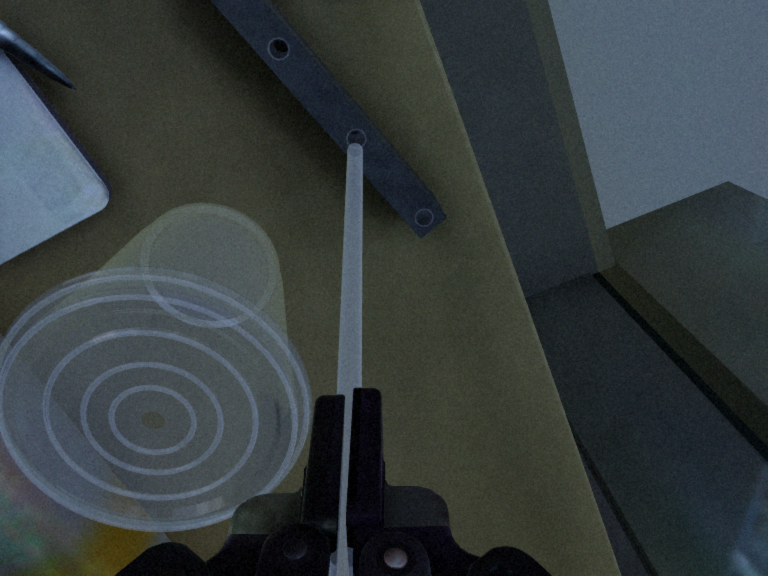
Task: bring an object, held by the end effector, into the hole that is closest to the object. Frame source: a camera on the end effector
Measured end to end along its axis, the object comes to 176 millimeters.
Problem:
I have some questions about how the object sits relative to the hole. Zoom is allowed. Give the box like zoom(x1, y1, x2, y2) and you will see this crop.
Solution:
zoom(300, 100, 400, 200)
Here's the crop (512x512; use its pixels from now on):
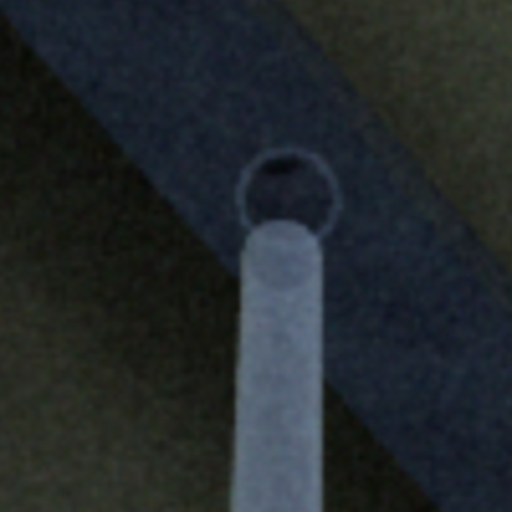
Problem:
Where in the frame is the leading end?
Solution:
(282, 255)
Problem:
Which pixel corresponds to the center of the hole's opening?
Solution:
(288, 199)
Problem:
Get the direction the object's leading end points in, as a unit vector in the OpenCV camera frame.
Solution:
[-0.02, -0.64, 0.77]
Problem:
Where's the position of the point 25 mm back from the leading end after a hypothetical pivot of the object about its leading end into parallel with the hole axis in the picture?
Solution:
(300, 340)
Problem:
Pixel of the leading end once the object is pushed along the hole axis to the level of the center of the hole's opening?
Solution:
(280, 248)
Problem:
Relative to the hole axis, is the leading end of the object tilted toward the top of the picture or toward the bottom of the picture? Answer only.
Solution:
Up
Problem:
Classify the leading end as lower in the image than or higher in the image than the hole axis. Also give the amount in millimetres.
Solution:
Lower, 3.7 mm
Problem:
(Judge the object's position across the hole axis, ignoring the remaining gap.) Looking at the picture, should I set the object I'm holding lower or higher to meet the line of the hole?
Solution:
higher
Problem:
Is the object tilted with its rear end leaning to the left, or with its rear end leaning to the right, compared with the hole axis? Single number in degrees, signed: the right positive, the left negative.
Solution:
-4
